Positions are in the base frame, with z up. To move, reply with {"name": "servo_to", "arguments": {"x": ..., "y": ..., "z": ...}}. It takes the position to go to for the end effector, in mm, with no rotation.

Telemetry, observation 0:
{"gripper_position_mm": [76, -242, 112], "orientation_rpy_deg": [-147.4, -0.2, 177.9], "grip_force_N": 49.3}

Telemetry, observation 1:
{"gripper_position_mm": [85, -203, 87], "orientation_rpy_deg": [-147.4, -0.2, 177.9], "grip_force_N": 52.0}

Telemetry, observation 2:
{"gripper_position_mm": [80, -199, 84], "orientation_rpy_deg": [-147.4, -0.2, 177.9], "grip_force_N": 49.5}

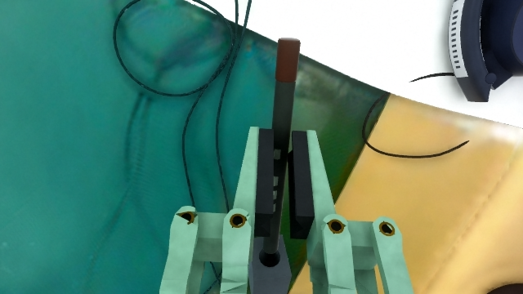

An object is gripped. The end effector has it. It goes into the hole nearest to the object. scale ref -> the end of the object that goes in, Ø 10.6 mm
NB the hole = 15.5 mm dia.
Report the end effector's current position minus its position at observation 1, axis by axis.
[-5, 4, -3]
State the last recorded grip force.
49.5 N
